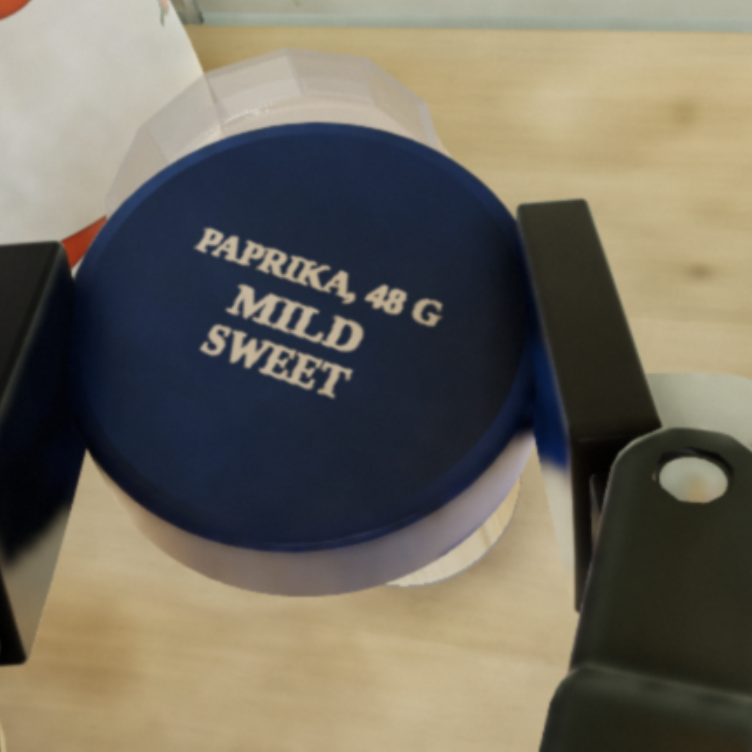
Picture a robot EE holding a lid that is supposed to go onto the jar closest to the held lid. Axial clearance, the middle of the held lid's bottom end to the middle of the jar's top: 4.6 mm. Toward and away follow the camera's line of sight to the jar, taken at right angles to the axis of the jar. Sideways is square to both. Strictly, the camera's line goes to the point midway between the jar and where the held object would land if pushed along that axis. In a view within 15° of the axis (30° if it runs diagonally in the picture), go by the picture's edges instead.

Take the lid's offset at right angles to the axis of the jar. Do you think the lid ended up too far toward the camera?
Yes

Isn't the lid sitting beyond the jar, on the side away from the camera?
No

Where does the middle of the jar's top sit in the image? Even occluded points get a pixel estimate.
[271, 186]

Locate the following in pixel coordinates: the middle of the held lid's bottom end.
[313, 369]

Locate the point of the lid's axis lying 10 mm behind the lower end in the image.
[301, 325]

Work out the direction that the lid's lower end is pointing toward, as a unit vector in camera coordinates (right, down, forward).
[0.09, 0.57, 0.82]

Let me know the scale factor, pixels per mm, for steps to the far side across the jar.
6.4

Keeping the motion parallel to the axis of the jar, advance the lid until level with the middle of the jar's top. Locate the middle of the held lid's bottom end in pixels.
[323, 386]
